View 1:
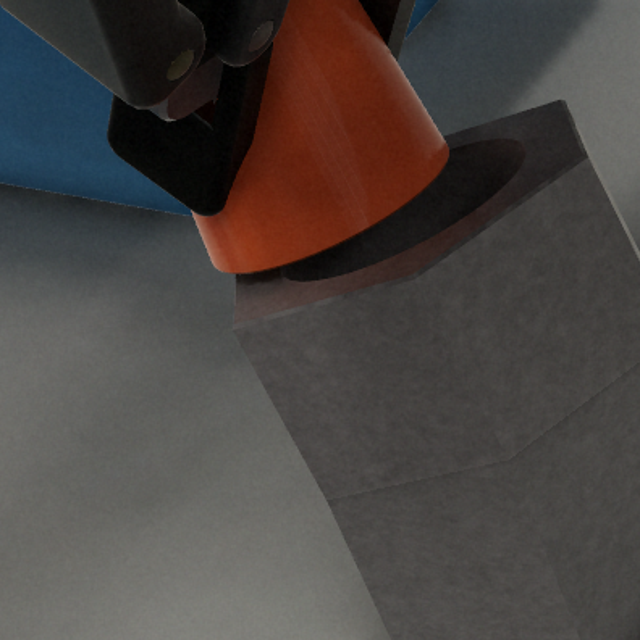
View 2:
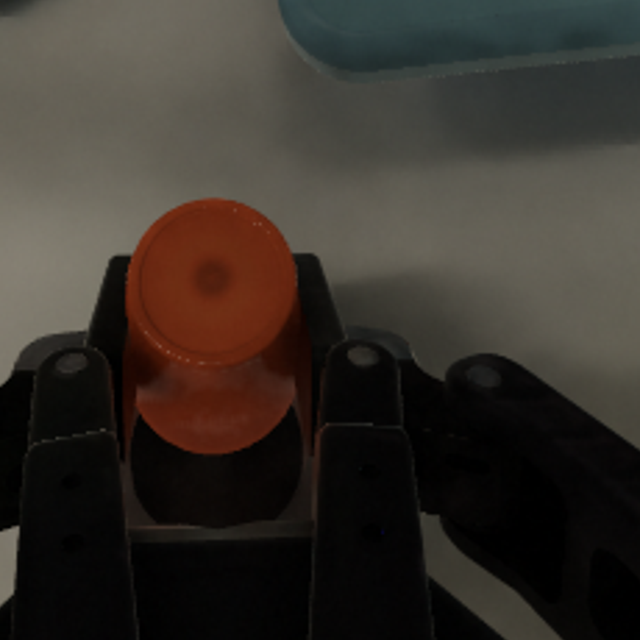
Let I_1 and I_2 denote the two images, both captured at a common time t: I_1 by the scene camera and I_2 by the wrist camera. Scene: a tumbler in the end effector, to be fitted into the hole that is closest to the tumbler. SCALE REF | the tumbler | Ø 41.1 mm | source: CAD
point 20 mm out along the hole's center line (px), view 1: [342, 94]
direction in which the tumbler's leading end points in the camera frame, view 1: [0.43, 0.84, 0.32]
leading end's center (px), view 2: [214, 353]
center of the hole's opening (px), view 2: [216, 429]
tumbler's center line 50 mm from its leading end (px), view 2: [212, 281]
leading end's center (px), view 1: [330, 206]
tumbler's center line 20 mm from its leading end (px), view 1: [274, 95]
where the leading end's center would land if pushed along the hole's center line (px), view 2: [214, 356]

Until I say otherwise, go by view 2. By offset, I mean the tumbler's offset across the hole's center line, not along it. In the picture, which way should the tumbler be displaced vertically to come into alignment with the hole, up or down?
Down

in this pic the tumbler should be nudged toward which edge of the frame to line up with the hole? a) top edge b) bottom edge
b

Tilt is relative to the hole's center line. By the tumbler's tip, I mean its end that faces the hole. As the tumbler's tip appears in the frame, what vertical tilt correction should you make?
Tip tilted down

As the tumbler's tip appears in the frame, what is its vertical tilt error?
Tip tilted up
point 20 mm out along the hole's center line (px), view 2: [215, 408]
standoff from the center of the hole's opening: 2 mm
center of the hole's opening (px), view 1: [402, 208]
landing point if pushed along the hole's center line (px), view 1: [337, 218]

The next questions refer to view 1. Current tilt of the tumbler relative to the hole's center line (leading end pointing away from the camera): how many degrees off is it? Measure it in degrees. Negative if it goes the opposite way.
1

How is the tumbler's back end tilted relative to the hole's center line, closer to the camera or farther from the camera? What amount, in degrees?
closer, 1°
